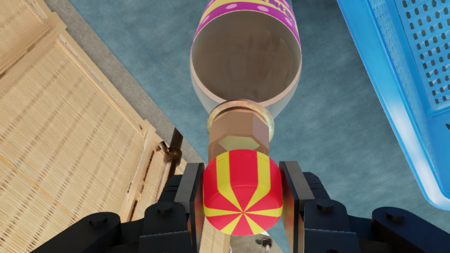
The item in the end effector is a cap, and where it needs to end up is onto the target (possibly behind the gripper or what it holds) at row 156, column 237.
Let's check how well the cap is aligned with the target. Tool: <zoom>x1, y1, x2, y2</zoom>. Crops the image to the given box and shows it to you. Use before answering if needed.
<zoom>170, 90, 300, 220</zoom>
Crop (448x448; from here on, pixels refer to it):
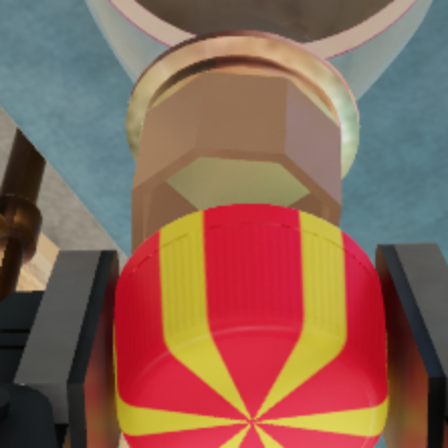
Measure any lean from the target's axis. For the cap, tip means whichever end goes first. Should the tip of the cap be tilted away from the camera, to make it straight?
No
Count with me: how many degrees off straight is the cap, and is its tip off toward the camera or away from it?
3 degrees, away from the camera.
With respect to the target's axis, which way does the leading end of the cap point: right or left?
Left
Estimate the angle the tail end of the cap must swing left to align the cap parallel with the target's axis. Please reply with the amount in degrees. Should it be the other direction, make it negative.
4
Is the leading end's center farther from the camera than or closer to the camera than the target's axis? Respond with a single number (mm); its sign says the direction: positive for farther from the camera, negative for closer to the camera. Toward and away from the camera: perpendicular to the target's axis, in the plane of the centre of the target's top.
7
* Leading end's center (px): (247, 305)
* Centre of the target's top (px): (233, 229)
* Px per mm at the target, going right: 8.5
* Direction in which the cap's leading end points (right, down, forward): [0.01, -0.58, 0.81]
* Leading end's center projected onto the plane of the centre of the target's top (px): (249, 275)
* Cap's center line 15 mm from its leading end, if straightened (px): (241, 404)
